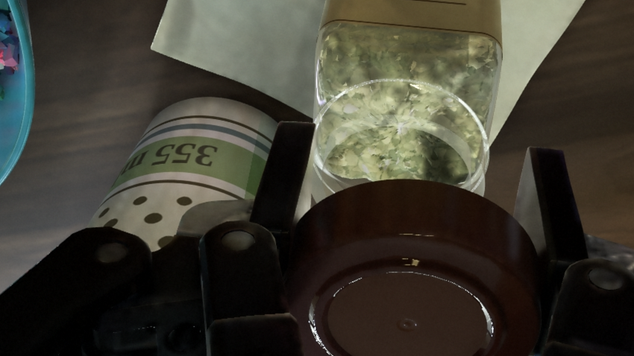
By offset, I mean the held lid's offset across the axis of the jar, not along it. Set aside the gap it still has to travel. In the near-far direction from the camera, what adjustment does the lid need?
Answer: Move it farther from the camera.

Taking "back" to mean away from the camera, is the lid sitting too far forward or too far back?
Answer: too far forward

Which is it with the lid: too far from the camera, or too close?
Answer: Too close to the camera, 10.8 mm.

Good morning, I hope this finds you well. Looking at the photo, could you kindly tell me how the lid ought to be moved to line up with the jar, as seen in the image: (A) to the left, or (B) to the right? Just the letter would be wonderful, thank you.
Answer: A

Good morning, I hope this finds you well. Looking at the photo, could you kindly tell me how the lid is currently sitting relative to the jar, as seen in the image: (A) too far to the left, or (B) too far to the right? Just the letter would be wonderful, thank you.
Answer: B

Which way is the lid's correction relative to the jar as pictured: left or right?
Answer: Left
